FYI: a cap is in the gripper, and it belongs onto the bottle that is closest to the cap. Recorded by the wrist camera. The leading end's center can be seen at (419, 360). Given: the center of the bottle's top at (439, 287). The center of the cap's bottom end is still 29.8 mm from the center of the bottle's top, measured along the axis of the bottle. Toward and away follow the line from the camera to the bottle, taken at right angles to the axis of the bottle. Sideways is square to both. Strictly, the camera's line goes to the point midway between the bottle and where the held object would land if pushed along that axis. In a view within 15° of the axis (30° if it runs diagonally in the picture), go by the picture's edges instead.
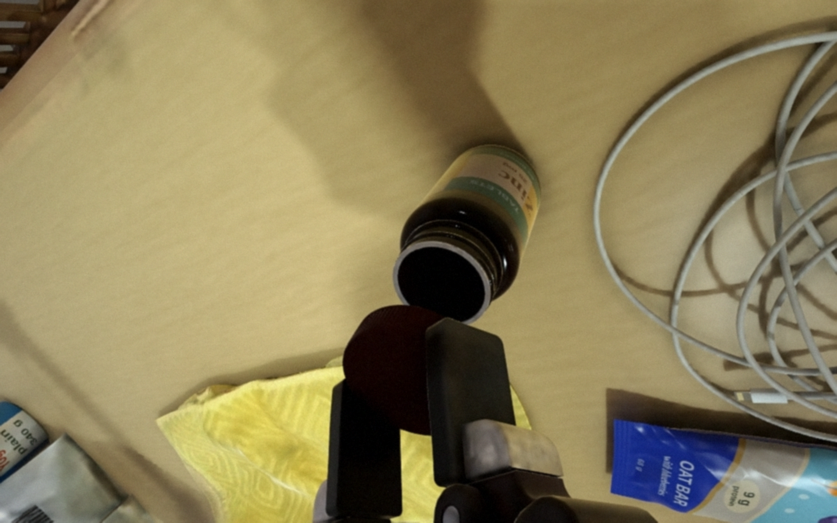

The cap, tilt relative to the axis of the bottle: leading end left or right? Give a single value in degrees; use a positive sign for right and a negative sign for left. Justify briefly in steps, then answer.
Leading end at (419, 360)
10 mm back along its center line: (406, 385)
If it were straight, that would be at (407, 384)
The difference has a component of 0.2 px left
At about 3.59 px/mm, that's 0.2 / 3.59 = 0.1 mm
Its rear end leans asin(0.1 / 10) = 1° that way, so its leading end points right
Answer: 1

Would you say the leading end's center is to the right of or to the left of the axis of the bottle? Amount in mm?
5.1 mm right

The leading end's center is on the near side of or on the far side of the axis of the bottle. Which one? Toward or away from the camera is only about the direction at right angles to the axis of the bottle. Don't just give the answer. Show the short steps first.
Leading end at (419, 360), bottle at (439, 287)
Gap along the axis ≈ 29.8 mm
Pushed straight on, it lands at (448, 302)
Its miss has a component of 9.6 px to the far side
Scale that way ≈ 2.24 px/mm
Offset = 9.6 / 2.24 = 4.3 mm
Answer: Far side

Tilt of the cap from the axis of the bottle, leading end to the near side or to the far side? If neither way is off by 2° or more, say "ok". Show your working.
If it were straight, the cap would be seen about 48° from end-on
It's seen about 49° from end-on
Its rear end leans 49 - 48 = 1° to the far side, so its leading end points to the near side
Answer: ok

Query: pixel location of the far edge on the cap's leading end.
(398, 398)

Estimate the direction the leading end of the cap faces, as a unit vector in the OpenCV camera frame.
[0.35, -0.52, 0.78]

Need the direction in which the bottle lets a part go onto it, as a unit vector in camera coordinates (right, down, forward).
[0.34, -0.51, 0.79]

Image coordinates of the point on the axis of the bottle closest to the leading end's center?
(408, 343)

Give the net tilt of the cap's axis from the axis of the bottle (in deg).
1
